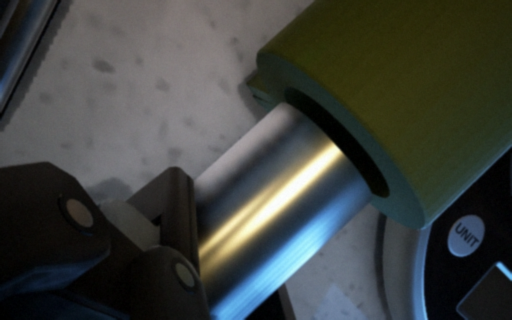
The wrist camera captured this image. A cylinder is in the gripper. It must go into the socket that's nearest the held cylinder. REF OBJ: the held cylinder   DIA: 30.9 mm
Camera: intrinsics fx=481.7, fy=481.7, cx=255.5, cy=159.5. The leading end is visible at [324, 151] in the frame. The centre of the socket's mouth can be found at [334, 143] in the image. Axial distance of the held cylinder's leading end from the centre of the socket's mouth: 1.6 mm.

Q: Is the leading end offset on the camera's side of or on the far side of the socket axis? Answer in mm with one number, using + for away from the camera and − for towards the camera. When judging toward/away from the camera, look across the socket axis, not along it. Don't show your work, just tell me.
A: 6.6

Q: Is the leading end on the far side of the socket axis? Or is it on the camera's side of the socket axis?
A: far side
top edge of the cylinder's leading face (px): [279, 104]
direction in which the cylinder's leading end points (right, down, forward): [0.74, -0.67, 0.07]
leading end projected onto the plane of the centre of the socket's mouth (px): [329, 147]
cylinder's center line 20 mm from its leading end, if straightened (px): [262, 209]
